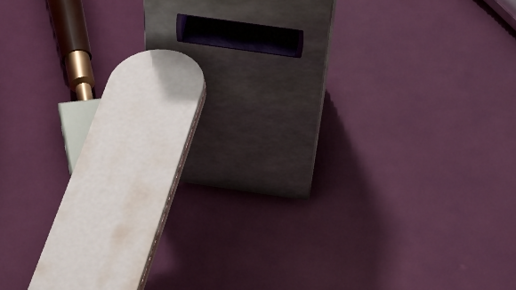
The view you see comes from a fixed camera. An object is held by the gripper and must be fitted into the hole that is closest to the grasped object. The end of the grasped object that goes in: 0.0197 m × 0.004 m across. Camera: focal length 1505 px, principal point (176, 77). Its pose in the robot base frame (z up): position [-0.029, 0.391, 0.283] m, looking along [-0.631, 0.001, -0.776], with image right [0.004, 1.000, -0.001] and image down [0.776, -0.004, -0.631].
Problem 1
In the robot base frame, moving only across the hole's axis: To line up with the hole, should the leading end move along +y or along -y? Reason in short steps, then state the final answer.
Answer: Move right ≈ 13.0 mm, along [0.18, 0.98, -0.13]
Move farther from the camera ≈ -7.7 mm, along [-0.02, -0.12, -0.99]
y: 13.0 × 0.98 + -7.7 × -0.12 = 13.7 mm
Final answer: +y

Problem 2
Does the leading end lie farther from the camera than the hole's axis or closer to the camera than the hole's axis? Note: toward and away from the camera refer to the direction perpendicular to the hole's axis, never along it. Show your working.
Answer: Leading end at (168, 55), hole at (239, 36)
Gap along the axis ≈ 2.5 mm
Pushed straight in, it lands at (171, 46)
Its miss has a component of 24.7 px farther from the camera
Scale that way ≈ 3.19 px/mm
Offset = 24.7 / 3.19 = 7.7 mm
Final answer: farther

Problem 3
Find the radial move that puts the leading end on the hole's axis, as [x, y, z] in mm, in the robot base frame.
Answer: [2.5, 13.6, 6.0]

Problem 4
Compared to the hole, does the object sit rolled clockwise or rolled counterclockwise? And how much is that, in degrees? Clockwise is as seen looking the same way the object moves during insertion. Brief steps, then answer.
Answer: Across its leading end, its midline runs from (143, 52) to (194, 58)
Matched to the hole, that would run from (143, 50) to (194, 60)
So it's rolled about 8° counterclockwise
Final answer: counterclockwise, 8 degrees

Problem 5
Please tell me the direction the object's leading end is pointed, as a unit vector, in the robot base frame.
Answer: [-0.97, 0.26, -0.03]

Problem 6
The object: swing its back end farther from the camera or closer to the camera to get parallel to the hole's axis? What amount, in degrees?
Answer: farther, 1 degree

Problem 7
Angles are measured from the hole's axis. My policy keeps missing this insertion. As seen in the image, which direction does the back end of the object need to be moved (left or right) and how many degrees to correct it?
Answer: Right, 5 degrees

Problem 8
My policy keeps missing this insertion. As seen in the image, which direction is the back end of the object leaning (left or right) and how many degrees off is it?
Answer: Left, 5 degrees
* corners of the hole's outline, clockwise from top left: (181, 15), (299, 31), (296, 56), (181, 40)
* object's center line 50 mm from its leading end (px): (98, 253)
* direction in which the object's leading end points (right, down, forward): [0.25, -0.73, 0.64]
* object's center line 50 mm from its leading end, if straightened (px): (119, 262)
